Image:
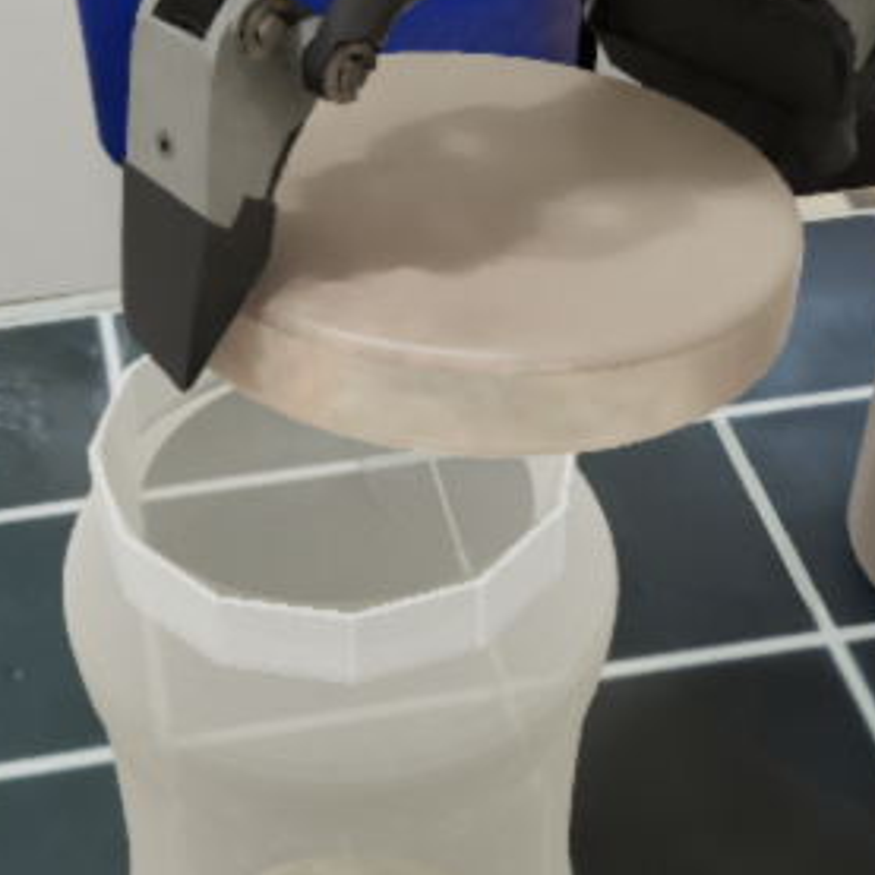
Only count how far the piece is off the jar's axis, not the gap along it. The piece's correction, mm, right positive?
-21.5 mm
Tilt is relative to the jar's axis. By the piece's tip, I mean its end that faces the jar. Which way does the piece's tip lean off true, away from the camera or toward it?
Toward
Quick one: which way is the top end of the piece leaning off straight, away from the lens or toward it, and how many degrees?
Away from the lens, 7°
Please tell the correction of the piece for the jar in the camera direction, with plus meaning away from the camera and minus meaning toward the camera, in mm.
-26.1 mm
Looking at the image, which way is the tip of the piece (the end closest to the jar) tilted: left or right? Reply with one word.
left
